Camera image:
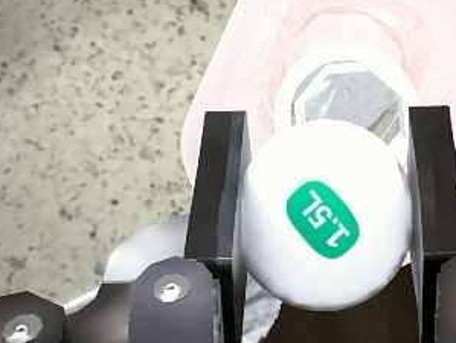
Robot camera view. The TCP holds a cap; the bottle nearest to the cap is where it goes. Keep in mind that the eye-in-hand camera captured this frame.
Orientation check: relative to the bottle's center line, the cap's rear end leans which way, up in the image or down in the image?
Up
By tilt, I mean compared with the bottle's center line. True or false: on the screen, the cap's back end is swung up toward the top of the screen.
True
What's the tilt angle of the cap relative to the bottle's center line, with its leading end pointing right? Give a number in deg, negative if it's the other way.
0
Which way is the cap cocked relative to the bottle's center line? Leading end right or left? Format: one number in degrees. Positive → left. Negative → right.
0
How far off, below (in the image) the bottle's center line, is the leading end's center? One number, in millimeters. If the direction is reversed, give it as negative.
13.2
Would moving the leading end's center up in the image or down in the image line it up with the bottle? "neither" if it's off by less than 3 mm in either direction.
Up
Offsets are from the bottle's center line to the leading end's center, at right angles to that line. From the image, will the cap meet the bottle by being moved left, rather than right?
No
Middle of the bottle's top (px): (353, 122)
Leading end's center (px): (326, 204)
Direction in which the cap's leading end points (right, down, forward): [-0.04, 0.08, 1.00]
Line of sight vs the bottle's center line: 5°
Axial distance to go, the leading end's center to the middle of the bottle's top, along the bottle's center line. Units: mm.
Unclear when looking along the axis: probably 19 to 41 mm. A side view would settle it.
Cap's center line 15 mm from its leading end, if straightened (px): (325, 219)
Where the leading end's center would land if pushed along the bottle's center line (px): (327, 186)
